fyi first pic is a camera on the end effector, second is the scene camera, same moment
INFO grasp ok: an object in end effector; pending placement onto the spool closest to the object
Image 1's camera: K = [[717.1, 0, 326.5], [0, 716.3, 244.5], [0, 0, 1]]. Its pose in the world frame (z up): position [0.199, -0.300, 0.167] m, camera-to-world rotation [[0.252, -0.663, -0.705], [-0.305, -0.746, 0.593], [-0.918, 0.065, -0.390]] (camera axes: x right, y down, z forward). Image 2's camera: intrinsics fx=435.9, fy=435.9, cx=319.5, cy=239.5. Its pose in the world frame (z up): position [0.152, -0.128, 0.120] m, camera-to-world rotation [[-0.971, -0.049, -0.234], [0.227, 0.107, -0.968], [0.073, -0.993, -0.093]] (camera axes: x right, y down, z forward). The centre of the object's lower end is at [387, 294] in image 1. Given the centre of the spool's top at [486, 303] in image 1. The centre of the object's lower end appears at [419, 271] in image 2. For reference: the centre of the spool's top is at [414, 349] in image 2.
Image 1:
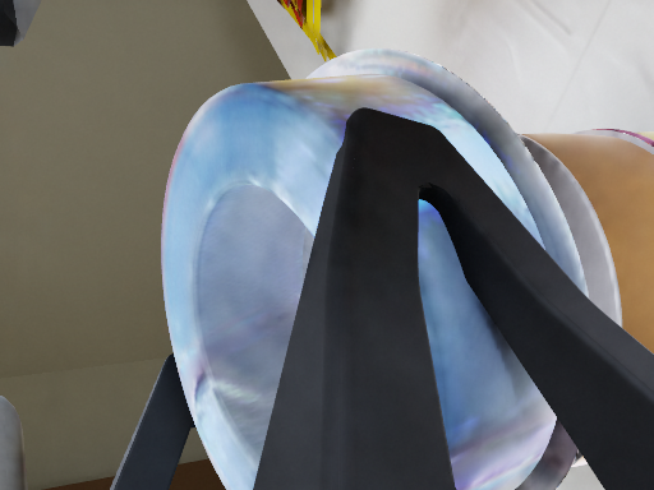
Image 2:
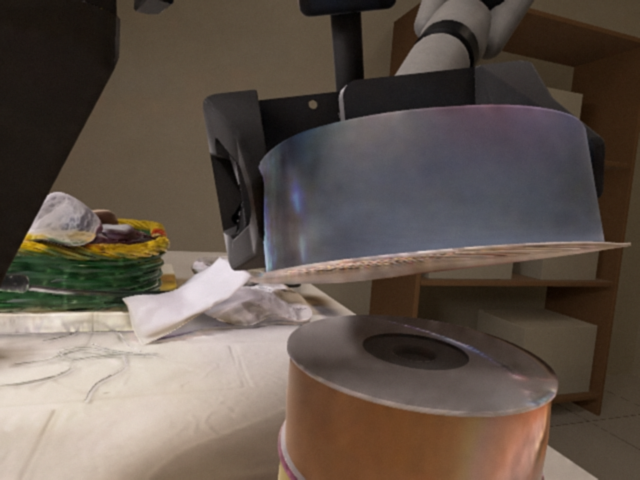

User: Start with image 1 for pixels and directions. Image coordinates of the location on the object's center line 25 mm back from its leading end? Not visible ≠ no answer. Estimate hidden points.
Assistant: [279, 326]
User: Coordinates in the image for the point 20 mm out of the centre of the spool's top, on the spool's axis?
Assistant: [398, 313]
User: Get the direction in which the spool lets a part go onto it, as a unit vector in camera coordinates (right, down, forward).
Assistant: [0.92, -0.07, 0.39]
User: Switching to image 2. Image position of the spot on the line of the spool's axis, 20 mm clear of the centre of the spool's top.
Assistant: [421, 276]
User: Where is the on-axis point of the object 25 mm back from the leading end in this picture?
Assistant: [408, 177]
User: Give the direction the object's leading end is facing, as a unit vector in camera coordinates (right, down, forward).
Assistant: [0.10, 0.99, -0.12]
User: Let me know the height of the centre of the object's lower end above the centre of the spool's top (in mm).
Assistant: 21.8 mm
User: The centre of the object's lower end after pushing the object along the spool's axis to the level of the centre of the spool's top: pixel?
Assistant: [412, 353]
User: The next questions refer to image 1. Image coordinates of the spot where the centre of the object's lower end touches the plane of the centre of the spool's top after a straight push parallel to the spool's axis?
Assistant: [483, 284]
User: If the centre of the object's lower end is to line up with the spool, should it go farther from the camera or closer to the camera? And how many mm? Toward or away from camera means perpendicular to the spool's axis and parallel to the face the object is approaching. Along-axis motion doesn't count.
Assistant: 0.0 mm
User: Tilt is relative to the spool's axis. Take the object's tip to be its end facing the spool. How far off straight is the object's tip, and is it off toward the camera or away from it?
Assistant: 14°, away from the camera
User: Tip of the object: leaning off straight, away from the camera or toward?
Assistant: Away
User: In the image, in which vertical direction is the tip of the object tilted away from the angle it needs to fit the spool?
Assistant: Up
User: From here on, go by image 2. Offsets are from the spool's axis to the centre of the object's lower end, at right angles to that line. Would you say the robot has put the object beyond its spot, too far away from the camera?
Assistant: No
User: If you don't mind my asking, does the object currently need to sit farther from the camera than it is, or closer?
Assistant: farther
